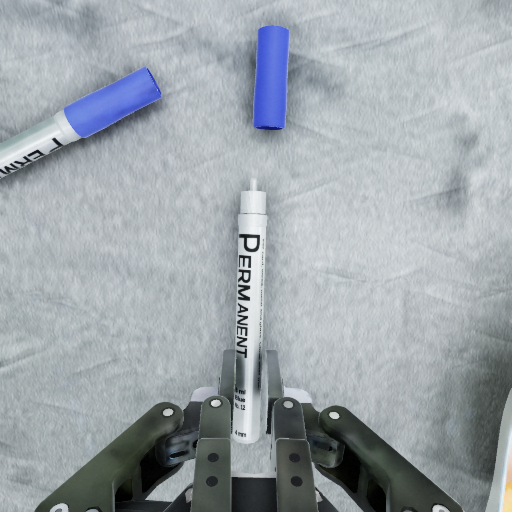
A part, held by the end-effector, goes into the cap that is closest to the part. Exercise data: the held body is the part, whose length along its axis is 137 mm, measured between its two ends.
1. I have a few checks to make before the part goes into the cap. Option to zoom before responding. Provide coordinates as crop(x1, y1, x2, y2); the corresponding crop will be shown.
crop(210, 100, 380, 270)
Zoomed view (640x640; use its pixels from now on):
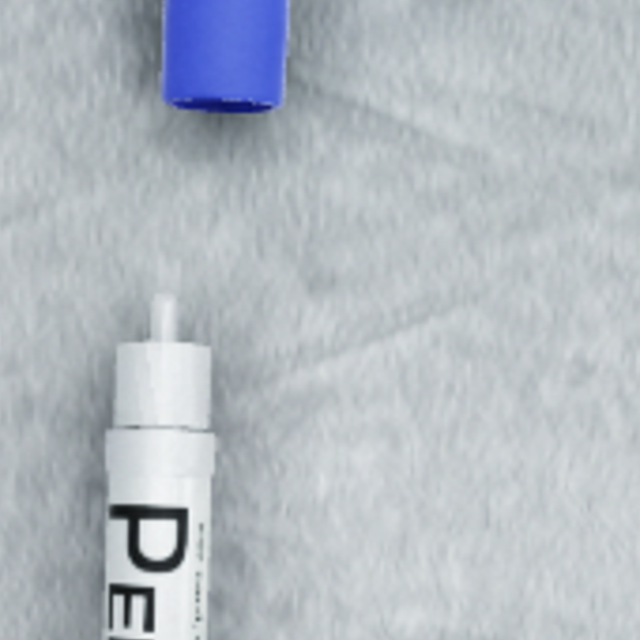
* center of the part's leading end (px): (165, 290)
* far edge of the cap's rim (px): (220, 112)
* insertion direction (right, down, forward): [0.05, -0.98, -0.19]
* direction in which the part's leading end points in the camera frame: [0.03, -1.00, -0.04]
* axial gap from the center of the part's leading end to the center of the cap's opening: 24.9 mm
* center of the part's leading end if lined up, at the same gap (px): (212, 293)
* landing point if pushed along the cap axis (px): (173, 100)
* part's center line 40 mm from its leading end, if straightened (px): (152, 578)
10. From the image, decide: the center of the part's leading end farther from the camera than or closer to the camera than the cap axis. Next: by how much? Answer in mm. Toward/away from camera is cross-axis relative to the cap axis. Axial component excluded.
Hard to tell from this view: probably between 8.0 mm closer and 10.0 mm farther. A closer look or another angle would help.
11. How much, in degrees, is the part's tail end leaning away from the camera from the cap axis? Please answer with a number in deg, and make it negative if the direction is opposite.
-8.6
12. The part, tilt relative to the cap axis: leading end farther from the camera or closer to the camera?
farther
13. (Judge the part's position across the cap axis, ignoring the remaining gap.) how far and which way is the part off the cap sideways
6.4 mm left
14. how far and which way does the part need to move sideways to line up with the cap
6.4 mm right
